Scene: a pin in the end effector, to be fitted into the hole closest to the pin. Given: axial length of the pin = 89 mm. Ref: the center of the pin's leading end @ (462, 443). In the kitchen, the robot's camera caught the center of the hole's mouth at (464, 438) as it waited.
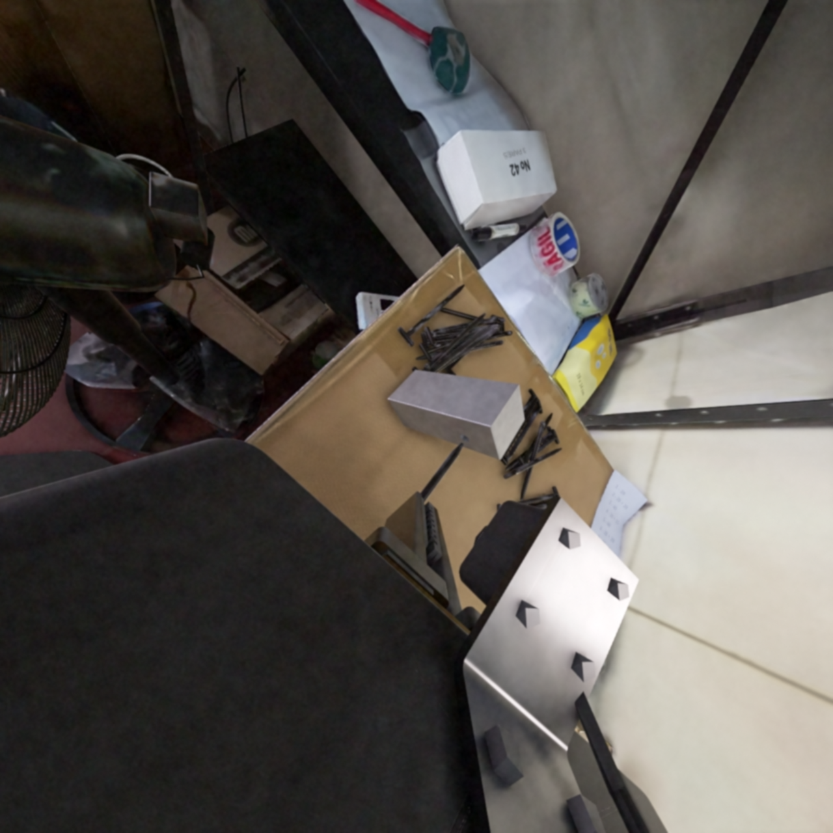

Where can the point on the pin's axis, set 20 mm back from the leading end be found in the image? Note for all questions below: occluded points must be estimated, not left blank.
(445, 466)

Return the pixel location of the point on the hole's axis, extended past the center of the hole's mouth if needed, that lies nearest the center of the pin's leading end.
(459, 444)

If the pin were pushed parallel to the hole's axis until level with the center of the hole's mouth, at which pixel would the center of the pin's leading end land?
(467, 436)

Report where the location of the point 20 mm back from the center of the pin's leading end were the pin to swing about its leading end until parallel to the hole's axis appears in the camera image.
(445, 467)

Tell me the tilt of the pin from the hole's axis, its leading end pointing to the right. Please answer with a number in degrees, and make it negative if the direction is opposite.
1

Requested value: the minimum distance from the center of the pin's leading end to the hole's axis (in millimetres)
4.3
